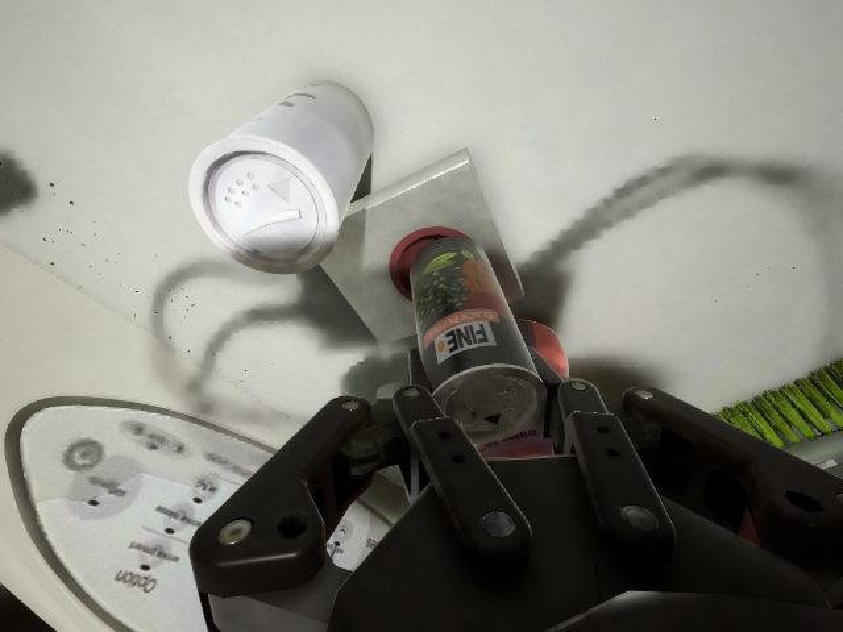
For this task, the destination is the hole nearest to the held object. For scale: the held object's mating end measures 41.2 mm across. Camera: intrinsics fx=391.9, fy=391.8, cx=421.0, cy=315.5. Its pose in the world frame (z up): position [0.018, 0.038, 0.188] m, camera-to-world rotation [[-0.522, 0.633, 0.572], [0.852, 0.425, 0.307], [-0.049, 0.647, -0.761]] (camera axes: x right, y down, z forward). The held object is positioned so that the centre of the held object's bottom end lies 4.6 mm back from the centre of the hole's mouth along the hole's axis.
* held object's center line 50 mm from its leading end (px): (467, 337)
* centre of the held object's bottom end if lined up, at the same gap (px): (436, 275)
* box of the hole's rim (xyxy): [397, 235, 476, 301]

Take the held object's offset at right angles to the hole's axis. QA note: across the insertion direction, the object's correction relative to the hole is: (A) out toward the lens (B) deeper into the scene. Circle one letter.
B

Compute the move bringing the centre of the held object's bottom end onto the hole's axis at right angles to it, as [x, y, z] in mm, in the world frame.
[5.2, -4.5, 0.0]

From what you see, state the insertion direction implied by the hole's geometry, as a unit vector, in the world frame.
[0.00, 0.00, -1.00]

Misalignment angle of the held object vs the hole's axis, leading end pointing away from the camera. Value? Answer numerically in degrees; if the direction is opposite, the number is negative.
0.8
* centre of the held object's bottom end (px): (449, 272)

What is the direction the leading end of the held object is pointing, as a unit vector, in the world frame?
[0.09, -0.11, -0.99]

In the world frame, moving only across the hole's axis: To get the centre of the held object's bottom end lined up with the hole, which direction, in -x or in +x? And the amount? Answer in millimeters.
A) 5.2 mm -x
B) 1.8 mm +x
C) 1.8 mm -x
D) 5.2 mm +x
D
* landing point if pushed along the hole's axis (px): (449, 267)
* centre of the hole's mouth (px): (436, 270)

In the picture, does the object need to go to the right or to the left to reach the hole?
It needs to go to the left.

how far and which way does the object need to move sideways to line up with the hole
6.6 mm left

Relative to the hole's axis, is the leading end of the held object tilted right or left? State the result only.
left

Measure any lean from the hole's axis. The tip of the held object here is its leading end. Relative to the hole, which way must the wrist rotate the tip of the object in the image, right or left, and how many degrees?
Right, 8.2 degrees
